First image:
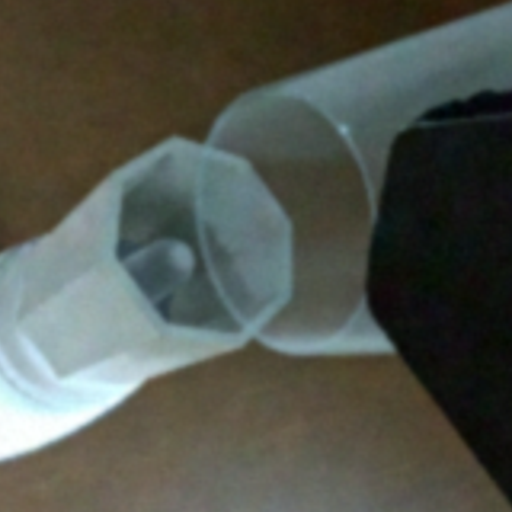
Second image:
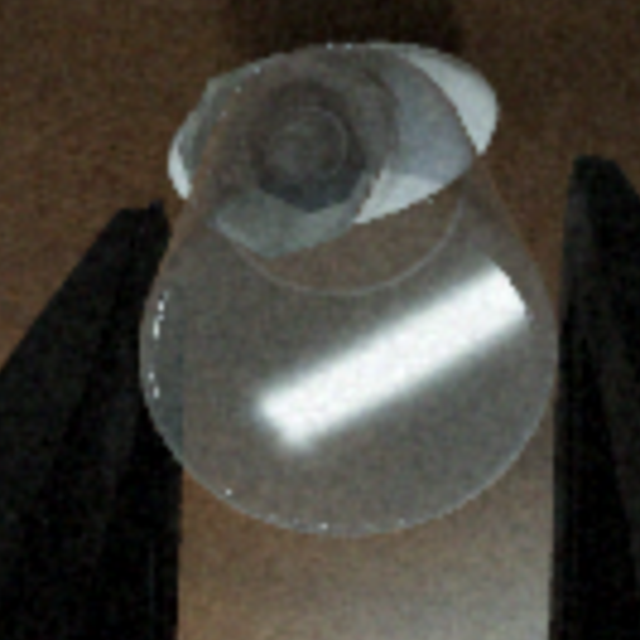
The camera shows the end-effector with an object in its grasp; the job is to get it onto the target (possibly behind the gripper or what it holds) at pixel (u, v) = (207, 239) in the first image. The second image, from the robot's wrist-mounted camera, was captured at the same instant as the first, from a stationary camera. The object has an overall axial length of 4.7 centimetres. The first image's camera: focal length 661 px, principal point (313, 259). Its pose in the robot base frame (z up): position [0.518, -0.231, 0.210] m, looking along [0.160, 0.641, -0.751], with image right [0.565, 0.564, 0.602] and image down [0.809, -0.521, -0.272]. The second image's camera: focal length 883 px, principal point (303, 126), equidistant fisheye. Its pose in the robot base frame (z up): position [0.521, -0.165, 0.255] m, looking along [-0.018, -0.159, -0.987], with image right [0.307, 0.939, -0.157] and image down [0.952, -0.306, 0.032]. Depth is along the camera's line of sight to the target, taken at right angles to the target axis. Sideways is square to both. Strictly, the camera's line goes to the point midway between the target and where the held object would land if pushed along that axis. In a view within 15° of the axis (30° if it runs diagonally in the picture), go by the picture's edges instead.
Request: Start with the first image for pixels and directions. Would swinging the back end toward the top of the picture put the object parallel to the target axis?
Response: yes

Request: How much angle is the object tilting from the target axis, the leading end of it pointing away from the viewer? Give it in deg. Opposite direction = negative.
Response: -5

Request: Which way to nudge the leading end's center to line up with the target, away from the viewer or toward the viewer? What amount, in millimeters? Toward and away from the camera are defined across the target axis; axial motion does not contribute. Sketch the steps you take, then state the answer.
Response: Leading end at (300, 219), target at (207, 239)
Gap along the axis ≈ 6.5 mm
Pushed straight on, it lands at (269, 236)
Its miss has a component of 55.3 px away from the viewer
Scale that way ≈ 6.65 px/mm
Offset = 55.3 / 6.65 = 8.3 mm
Final answer: 8.3 mm toward
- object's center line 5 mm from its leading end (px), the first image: (332, 214)
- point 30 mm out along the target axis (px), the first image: (382, 133)
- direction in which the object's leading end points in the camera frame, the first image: [-0.75, 0.09, 0.65]
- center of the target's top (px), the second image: (275, 156)
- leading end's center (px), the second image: (339, 175)
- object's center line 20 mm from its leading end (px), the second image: (342, 238)
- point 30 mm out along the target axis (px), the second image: (216, 178)
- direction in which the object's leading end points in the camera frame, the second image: [0.02, -0.25, 0.97]
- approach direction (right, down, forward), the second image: [0.16, -0.03, 0.99]
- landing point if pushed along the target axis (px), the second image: (345, 170)

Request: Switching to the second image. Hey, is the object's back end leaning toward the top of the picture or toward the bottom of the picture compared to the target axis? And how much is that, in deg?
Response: 13° down

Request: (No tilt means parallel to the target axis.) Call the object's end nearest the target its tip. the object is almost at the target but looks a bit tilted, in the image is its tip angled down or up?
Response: its tip is angled up.
